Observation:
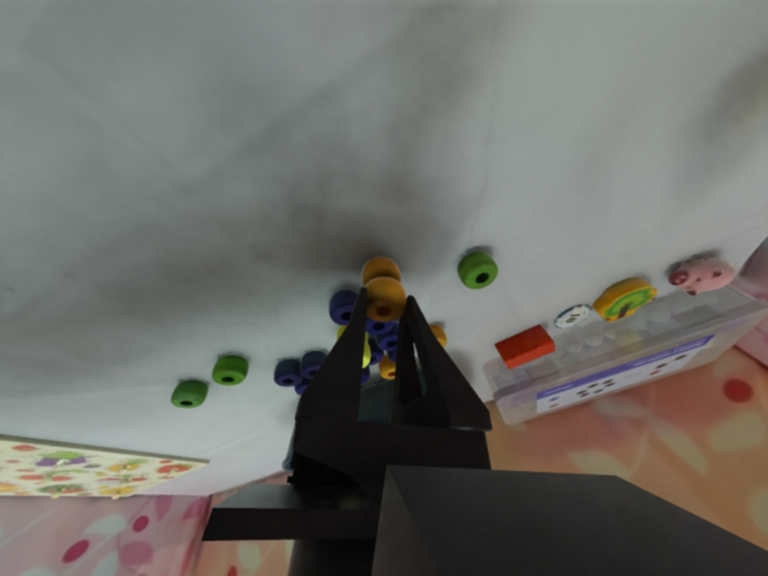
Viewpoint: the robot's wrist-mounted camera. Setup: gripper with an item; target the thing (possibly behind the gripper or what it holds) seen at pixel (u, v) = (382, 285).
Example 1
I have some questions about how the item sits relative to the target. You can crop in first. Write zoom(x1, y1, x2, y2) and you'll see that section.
zoom(330, 240, 430, 340)
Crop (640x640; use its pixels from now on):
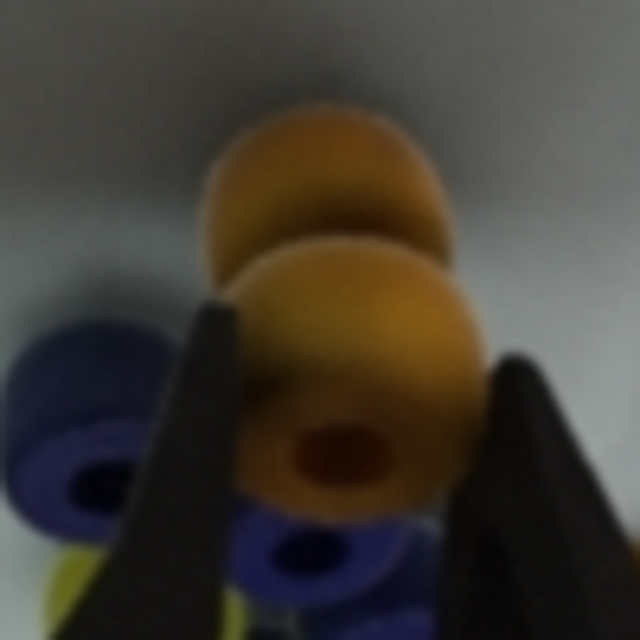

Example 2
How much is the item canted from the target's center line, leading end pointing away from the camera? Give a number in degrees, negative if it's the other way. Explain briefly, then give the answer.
Leading end at (345, 313)
10 mm back along its center line: (344, 388)
If it were straight, that would be at (362, 381)
The difference has a component of 4.3 px away from the camera
At about 6.83 px/mm, that's 4.3 / 6.83 = 0.6 mm
Its tail end leans asin(0.6 / 10) = 3° that way, so its leading end points toward the camera
Final answer: -3

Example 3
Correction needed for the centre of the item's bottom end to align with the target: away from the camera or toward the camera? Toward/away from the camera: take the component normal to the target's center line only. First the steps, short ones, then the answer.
Leading end at (345, 313), target at (338, 291)
Gap along the axis ≈ 8.3 mm
Pushed straight on, it lands at (333, 261)
Its miss has a component of 29.8 px toward the camera
Scale that way ≈ 6.69 px/mm
Offset = 29.8 / 6.69 = 4.5 mm
Final answer: Away

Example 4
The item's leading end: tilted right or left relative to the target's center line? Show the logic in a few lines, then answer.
Leading end at (345, 313)
10 mm back along its center line: (344, 388)
If it were straight, that would be at (362, 381)
The difference has a component of 18.3 px left
At about 9.99 px/mm, that's 18.3 / 9.99 = 1.8 mm
Its tail end leans asin(1.8 / 10) = 10° that way, so its leading end points right
Final answer: Right

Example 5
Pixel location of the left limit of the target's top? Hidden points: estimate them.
(227, 317)

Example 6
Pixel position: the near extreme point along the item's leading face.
(324, 228)

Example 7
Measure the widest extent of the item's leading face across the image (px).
246 px

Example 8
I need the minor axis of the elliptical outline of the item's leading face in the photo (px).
162 px

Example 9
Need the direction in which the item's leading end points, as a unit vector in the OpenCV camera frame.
[0.01, -0.75, 0.66]
